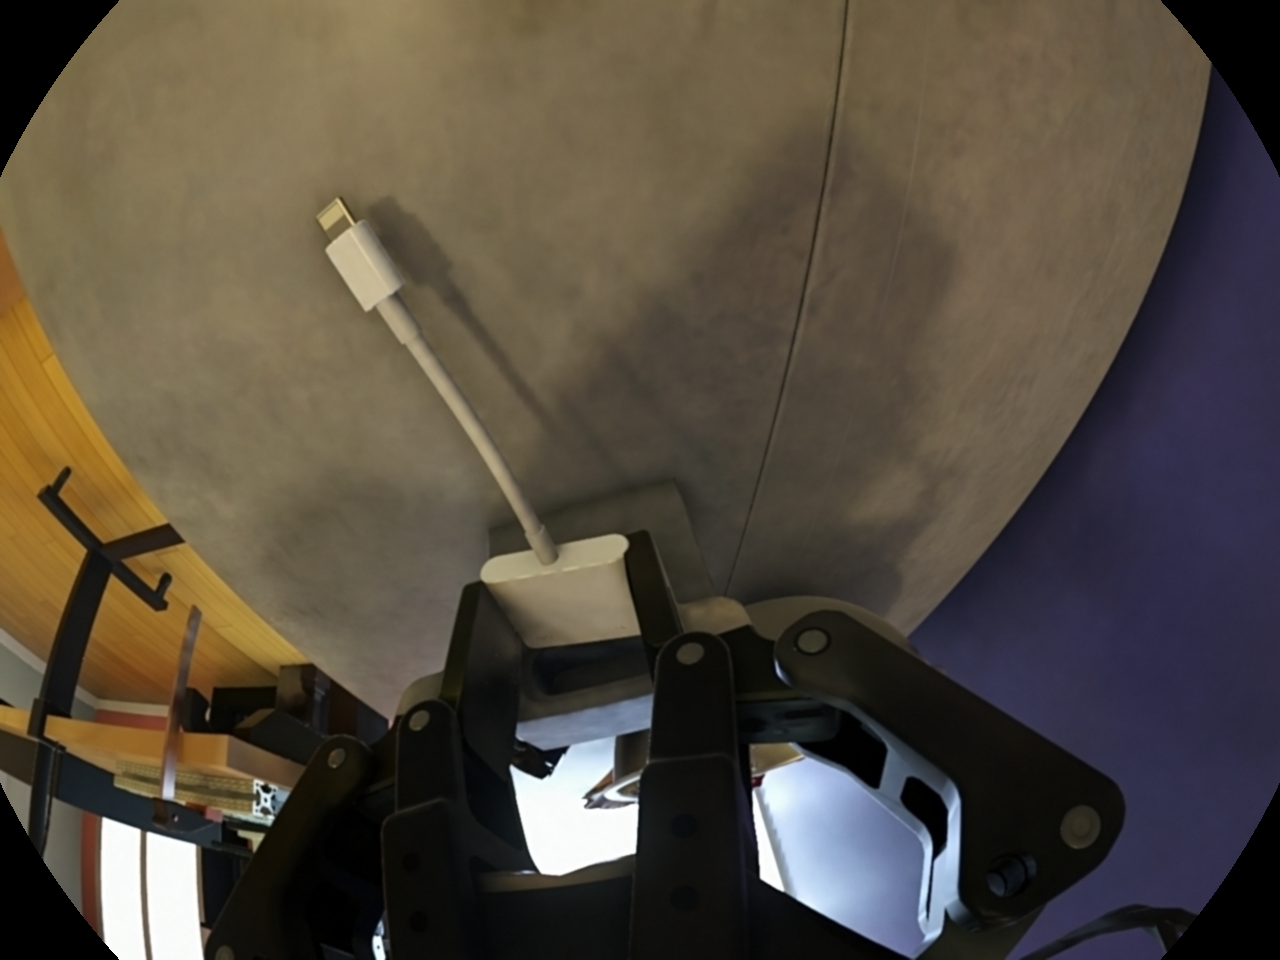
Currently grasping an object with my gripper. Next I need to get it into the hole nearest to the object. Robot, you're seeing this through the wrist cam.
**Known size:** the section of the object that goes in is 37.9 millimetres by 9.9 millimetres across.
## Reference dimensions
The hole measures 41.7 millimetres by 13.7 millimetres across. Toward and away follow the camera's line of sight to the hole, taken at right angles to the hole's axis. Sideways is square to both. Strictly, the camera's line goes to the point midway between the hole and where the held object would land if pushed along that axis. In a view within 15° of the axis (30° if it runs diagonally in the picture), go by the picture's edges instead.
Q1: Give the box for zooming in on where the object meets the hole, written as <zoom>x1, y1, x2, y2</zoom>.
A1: <zoom>200, 40, 910, 750</zoom>
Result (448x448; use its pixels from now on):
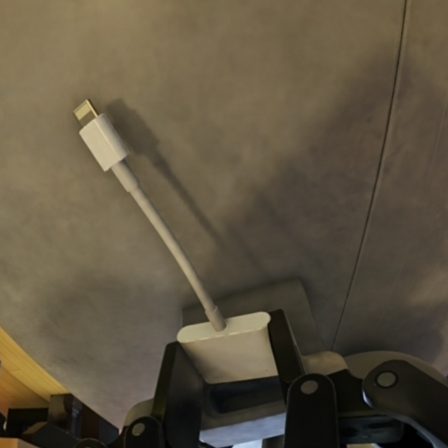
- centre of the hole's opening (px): (256, 390)
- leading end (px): (245, 372)
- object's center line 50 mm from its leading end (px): (192, 280)
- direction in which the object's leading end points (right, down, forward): [0.28, 0.78, 0.57]
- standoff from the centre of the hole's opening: 4.9 mm
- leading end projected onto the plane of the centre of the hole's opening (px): (248, 376)
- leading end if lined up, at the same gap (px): (253, 386)
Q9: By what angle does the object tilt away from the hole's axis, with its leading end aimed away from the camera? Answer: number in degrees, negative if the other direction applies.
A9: -14
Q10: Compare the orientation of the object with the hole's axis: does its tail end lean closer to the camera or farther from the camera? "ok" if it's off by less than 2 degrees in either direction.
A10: farther
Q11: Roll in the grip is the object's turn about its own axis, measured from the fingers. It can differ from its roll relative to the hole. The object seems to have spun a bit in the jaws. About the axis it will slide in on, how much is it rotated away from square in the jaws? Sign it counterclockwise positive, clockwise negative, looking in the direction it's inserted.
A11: -11°
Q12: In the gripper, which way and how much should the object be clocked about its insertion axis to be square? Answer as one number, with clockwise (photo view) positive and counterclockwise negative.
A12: -11°
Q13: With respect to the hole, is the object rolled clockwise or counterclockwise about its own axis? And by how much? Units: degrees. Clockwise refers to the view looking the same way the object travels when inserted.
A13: clockwise, 11 degrees
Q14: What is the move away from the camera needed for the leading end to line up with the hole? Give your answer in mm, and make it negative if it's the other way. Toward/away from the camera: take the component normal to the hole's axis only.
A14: -7.4
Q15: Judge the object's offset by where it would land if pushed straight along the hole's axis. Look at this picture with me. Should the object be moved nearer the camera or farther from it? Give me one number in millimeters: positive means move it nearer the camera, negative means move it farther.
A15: +7.4 mm
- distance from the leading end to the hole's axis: 7.4 mm
